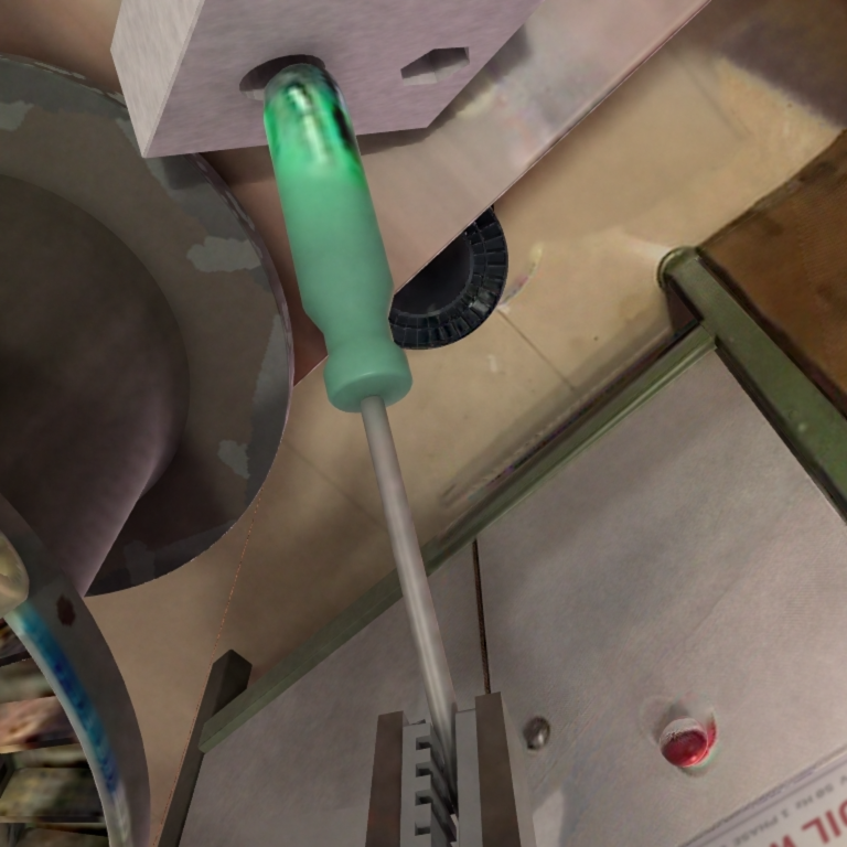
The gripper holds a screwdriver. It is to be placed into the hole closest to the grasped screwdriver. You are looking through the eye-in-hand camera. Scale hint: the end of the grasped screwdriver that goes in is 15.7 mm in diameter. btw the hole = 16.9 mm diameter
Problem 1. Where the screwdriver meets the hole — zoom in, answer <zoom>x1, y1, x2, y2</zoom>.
<zoom>130, 0, 560, 430</zoom>
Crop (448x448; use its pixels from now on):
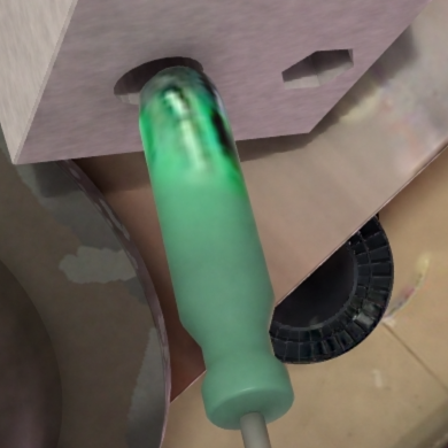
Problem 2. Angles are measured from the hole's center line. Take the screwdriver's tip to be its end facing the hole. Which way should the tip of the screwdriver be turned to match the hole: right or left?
Left
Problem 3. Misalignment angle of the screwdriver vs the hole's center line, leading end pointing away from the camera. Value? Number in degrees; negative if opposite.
19
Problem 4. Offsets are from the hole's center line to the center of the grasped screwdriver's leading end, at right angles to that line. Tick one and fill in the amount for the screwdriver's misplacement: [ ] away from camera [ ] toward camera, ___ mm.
Toward camera, 2.9 mm
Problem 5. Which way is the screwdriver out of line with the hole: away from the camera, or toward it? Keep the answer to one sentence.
It is out of line toward the camera.
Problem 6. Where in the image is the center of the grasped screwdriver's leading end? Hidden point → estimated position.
(175, 87)
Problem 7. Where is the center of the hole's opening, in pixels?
(158, 81)
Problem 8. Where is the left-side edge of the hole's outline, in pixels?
(113, 94)
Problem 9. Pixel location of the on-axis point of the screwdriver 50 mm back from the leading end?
(232, 324)
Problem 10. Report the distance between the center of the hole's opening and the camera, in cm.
19.1 cm
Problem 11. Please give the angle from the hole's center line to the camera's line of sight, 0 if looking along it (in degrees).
65°
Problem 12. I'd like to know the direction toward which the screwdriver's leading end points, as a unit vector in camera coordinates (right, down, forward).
[-0.23, -0.90, 0.38]
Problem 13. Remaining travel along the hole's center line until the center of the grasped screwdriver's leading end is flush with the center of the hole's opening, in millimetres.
3.3 mm
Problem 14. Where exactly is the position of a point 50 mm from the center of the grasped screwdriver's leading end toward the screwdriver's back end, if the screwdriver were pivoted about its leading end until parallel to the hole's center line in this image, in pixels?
(257, 352)
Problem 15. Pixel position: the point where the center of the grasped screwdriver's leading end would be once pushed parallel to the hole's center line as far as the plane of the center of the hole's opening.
(170, 70)
